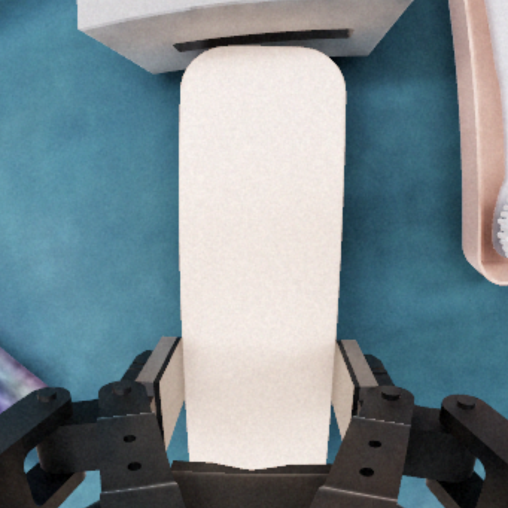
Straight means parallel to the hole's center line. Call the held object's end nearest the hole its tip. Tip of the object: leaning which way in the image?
Right

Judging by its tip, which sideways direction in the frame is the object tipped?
Right

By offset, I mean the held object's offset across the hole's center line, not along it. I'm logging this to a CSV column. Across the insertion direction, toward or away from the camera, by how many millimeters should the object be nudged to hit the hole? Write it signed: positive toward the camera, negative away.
3.0

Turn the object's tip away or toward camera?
toward

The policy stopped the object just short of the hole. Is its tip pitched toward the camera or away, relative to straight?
Its tip is pitched away from the camera.

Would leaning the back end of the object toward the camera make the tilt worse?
Yes
